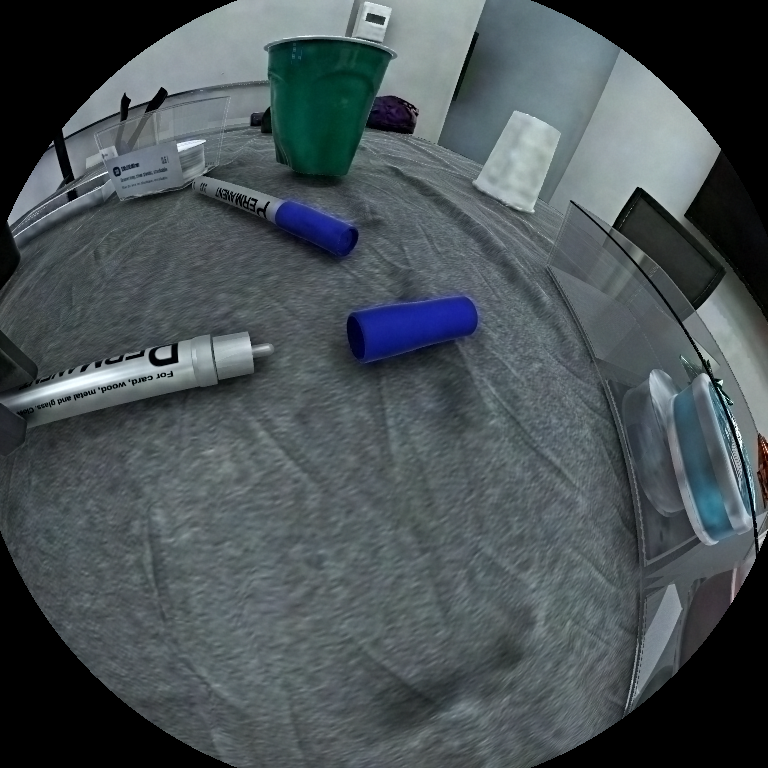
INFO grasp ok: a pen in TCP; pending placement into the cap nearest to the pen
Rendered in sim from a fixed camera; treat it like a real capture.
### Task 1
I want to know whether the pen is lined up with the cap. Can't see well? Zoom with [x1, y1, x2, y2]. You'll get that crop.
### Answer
[120, 110, 440, 430]
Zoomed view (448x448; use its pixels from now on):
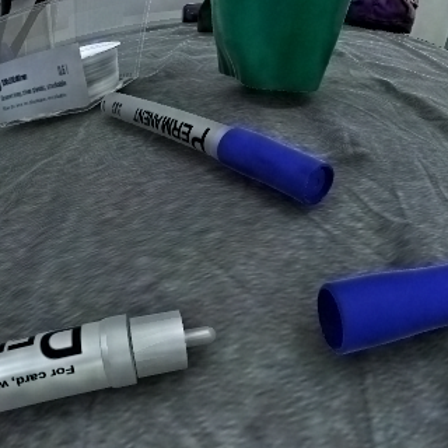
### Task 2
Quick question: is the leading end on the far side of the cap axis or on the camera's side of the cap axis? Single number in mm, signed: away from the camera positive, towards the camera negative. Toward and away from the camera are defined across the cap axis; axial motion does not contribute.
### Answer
6
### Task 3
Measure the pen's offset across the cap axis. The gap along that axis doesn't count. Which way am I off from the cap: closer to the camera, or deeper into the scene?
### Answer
Deeper into the scene.
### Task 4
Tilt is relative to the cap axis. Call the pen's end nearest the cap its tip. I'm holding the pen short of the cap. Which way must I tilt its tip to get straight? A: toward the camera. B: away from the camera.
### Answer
A
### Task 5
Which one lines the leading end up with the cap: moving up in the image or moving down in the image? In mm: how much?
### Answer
3 mm down
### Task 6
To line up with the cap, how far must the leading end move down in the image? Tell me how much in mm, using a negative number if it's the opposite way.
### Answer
3
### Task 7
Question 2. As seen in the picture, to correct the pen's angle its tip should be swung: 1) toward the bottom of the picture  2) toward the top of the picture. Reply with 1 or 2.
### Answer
2
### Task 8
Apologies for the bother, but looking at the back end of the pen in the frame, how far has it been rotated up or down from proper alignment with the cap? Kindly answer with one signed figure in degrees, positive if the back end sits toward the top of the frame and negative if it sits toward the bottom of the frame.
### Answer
+5°
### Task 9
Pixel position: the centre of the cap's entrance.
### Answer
x=329, y=319
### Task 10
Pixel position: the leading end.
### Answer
x=215, y=333
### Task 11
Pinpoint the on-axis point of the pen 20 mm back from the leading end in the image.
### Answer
x=128, y=349
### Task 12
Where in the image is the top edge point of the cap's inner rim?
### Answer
x=322, y=288
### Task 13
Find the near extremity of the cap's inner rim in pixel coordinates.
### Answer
x=341, y=317
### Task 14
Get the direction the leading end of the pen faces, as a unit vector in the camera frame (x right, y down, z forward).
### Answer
[0.84, -0.19, 0.51]
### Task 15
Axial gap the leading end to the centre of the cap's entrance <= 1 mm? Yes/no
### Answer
No
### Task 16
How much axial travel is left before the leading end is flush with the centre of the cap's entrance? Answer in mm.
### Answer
25 mm
